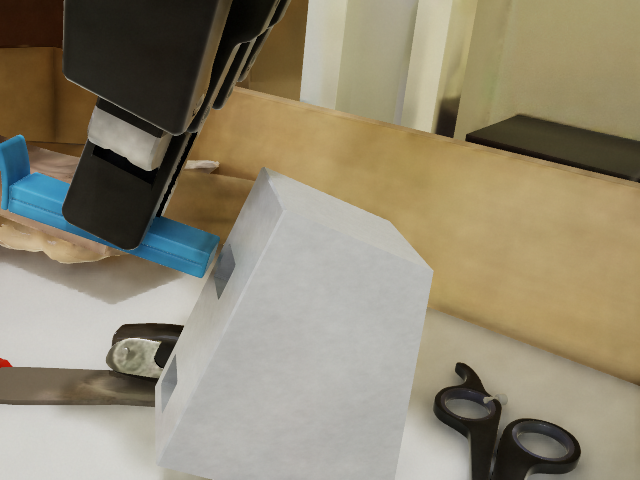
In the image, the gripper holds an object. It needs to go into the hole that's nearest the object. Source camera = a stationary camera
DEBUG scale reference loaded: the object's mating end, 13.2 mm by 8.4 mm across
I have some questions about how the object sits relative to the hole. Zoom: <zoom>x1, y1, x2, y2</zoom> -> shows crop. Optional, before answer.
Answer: <zoom>110, 190, 250, 330</zoom>
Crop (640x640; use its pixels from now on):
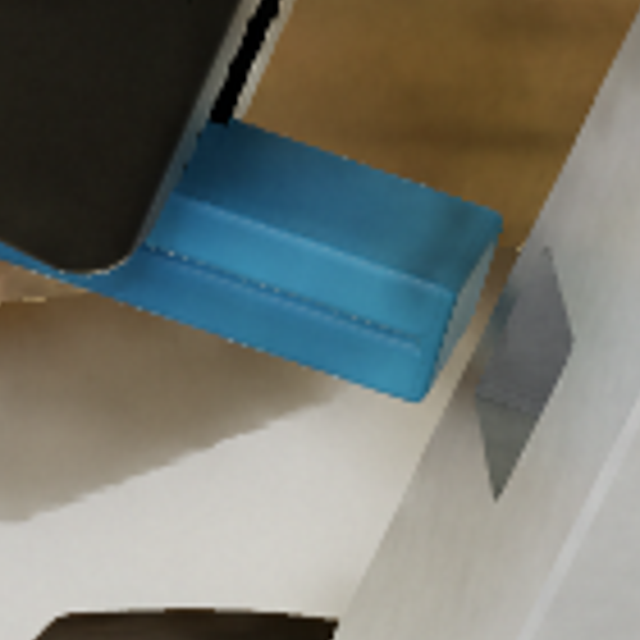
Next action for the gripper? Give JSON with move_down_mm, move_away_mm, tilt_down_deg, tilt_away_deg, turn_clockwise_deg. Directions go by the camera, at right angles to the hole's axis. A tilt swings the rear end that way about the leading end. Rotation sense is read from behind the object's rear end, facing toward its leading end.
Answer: {"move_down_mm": 2.2, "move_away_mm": -6.7, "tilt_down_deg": 0, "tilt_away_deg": -18, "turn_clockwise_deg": -7}
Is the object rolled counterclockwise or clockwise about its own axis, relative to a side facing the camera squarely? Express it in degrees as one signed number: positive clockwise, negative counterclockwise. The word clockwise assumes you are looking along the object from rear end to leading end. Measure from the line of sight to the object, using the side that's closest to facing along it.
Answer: +27
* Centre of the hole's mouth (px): (522, 369)
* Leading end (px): (465, 309)
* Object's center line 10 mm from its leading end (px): (308, 252)
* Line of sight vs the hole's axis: 76 degrees
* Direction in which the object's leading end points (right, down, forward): [0.94, 0.34, 0.05]
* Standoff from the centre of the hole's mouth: 2.9 mm
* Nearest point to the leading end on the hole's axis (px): (476, 353)
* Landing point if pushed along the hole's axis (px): (509, 325)
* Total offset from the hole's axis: 7.1 mm
